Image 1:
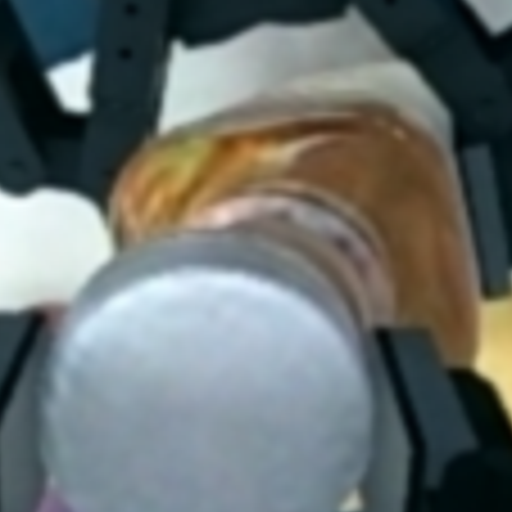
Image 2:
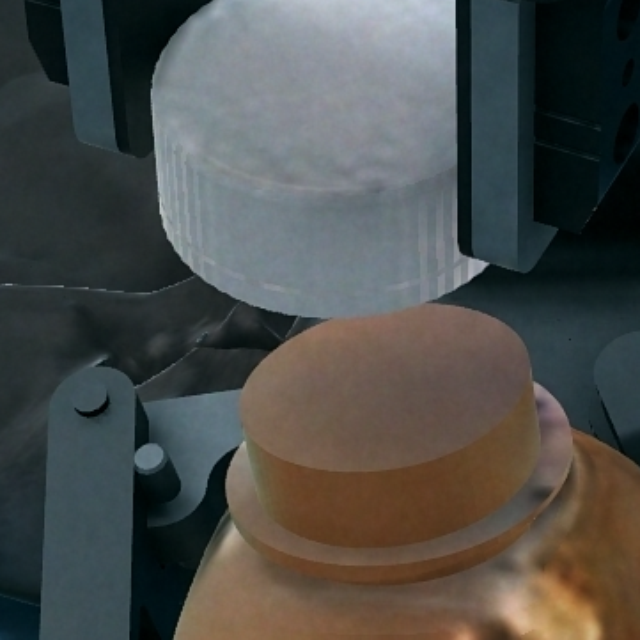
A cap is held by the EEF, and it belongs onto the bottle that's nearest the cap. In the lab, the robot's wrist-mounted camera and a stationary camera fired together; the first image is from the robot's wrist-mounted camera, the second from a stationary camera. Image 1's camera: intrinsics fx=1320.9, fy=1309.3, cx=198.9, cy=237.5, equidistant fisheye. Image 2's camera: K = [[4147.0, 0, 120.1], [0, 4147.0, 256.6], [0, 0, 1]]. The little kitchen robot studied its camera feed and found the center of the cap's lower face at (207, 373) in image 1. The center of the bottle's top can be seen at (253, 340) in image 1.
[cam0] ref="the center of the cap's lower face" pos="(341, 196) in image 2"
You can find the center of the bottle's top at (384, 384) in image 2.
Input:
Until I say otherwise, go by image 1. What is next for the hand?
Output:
Tilt the cap's rear end 11° to the left and 6° toward the top of the picture, pivoting on its leading end. Move the cap 0.18 cm to the right and 0.17 cm toward the bottom of the picture. Then slide it straight on.
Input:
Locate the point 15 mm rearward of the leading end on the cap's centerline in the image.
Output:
(205, 423)
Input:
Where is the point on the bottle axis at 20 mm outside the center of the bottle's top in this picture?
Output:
(226, 380)
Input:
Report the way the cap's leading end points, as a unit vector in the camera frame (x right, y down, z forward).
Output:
[0.02, -0.28, 0.96]
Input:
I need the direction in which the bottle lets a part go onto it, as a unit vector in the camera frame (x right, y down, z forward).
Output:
[0.21, -0.18, 0.96]
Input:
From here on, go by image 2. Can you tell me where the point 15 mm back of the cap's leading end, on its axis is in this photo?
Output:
(336, 88)
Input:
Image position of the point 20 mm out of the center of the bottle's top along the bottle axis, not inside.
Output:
(354, 230)
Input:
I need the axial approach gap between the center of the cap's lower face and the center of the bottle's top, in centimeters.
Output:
2.30 cm
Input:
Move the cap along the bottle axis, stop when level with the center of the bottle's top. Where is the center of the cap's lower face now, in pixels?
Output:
(375, 374)
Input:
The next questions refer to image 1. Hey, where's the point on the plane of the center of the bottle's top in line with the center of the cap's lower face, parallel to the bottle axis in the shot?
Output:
(241, 328)
